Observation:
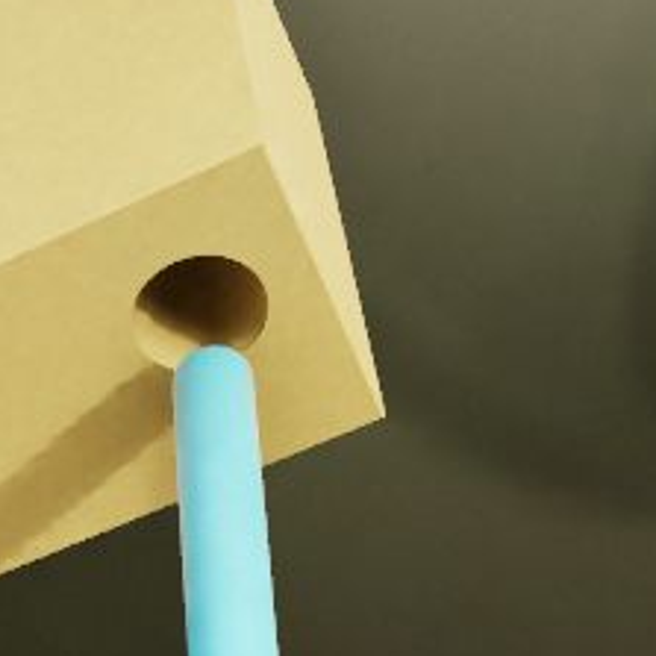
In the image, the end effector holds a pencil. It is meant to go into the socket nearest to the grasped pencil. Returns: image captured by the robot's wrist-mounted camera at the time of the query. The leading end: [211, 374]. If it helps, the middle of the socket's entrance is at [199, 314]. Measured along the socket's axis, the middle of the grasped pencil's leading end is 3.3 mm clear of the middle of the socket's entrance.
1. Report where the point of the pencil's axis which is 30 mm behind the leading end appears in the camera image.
[228, 595]
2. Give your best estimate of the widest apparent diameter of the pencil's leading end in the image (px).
81 px
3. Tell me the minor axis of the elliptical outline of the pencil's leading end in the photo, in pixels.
66 px
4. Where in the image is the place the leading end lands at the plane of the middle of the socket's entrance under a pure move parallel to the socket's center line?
[208, 351]
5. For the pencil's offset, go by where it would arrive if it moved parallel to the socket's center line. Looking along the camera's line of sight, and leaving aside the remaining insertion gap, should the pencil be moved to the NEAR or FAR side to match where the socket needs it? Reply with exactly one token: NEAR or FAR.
NEAR
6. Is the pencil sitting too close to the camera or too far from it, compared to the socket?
Too far
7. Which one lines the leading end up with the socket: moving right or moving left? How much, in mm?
Left, 0.2 mm
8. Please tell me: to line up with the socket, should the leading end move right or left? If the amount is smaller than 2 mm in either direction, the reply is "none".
none
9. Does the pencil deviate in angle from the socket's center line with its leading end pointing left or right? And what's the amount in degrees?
Right, 3 degrees
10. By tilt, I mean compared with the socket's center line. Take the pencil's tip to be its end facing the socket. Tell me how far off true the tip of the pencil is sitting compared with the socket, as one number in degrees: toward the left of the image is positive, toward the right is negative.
-3°
